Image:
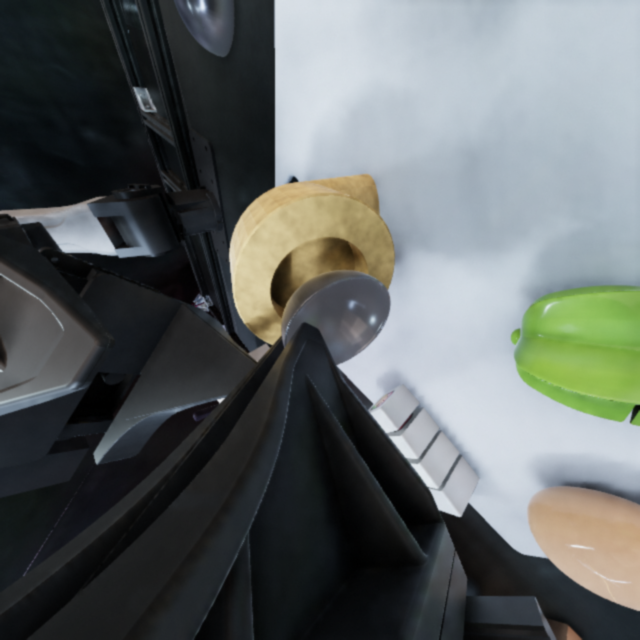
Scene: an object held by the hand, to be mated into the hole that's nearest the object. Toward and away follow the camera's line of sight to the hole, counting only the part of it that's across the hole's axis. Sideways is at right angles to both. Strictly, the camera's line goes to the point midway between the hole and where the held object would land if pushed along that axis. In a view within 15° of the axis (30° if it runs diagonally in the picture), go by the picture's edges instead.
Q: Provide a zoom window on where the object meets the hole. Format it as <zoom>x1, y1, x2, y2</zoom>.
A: <zoom>220, 180, 390, 350</zoom>
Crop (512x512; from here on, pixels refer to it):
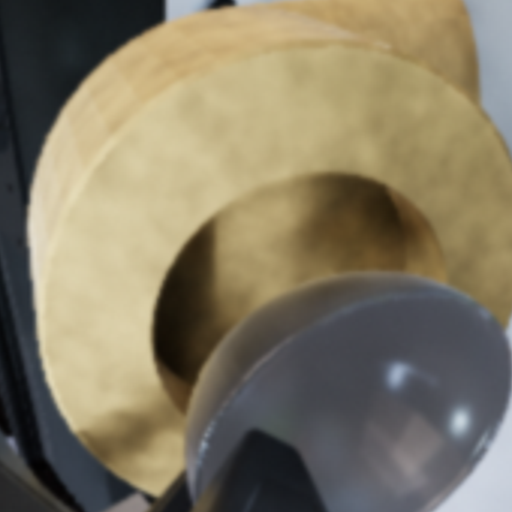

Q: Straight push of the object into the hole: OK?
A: No. Tilt the object's tail end 2 degrees to the left and 5 degrees toward the viewer, pivoting on its leading end. Shift the object 4.6 mm to the right. Then slide it straight in.
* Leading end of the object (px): [292, 352]
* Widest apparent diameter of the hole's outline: 314 px
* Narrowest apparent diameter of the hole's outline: 254 px
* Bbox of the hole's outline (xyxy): [151, 171, 447, 447]
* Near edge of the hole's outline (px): [225, 202]
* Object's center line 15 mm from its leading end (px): [331, 404]
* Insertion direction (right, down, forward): [-0.34, -0.58, 0.74]
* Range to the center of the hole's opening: 11.3 cm
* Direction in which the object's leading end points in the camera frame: [-0.41, -0.61, 0.67]
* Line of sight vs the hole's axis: 36 degrees

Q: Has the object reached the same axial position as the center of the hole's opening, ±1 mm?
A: Yes
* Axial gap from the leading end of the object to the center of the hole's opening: 0.7 mm
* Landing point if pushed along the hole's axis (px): [291, 350]
